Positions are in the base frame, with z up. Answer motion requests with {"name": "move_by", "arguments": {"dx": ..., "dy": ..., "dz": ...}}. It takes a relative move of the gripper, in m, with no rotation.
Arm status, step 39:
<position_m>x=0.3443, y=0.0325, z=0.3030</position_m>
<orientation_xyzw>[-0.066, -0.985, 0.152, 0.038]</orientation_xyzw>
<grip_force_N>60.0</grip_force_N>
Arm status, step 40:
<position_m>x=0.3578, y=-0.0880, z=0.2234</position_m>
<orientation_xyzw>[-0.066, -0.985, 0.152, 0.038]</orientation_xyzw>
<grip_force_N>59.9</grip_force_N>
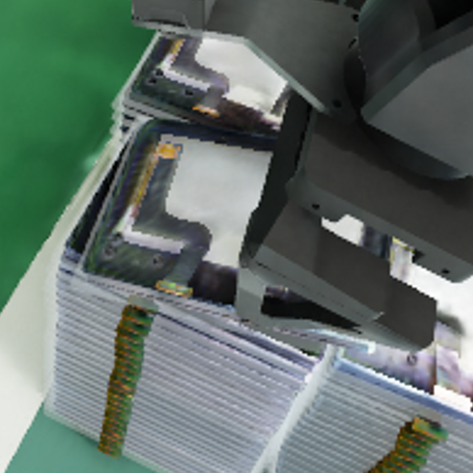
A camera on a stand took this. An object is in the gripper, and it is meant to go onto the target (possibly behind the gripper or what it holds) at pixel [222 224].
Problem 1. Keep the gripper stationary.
{"name": "move_by", "arguments": {"dx": 0.0000, "dy": 0.0000, "dz": 0.0000}}
